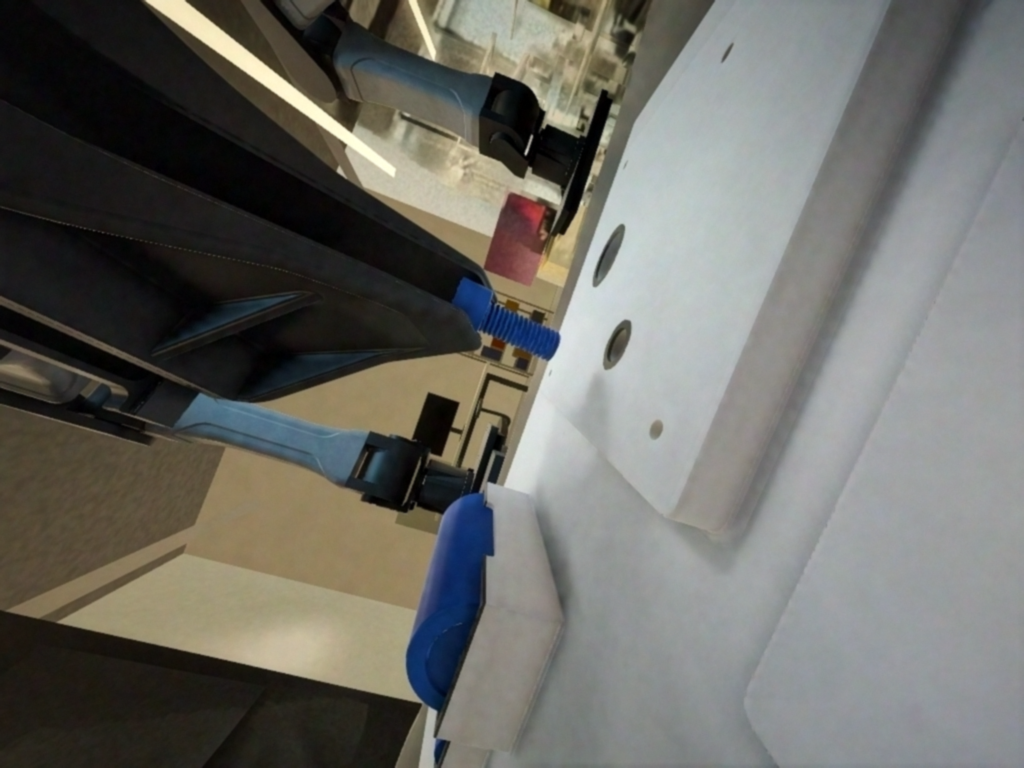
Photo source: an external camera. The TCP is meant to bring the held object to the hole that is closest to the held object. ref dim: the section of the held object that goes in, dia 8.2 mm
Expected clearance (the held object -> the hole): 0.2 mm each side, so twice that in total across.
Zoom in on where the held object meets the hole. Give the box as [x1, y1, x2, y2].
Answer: [410, 200, 690, 480]
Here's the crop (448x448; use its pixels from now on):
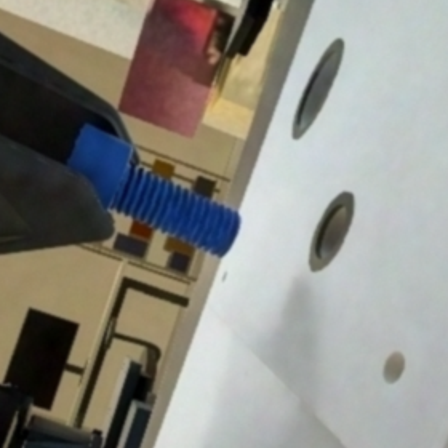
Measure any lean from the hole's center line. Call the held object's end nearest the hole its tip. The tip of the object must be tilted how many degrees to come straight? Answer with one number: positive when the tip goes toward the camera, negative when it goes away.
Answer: +6°
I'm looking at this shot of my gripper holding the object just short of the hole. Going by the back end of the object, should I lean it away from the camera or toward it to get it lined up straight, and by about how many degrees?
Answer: Away from the camera, 6°
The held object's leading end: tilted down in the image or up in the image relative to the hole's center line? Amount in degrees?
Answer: 5° down
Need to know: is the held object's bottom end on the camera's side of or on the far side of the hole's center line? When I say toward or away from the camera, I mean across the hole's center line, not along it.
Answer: Far side
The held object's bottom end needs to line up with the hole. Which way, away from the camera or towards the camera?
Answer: Towards
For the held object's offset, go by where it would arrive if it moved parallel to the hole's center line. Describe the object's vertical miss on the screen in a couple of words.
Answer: Too far down
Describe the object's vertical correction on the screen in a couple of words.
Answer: Move it up
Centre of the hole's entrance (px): [330, 231]
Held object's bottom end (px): [229, 235]
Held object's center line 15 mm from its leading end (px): [147, 198]
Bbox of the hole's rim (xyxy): [315, 203, 346, 258]
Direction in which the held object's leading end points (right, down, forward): [0.90, 0.37, 0.22]
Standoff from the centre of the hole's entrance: 0.0130 m
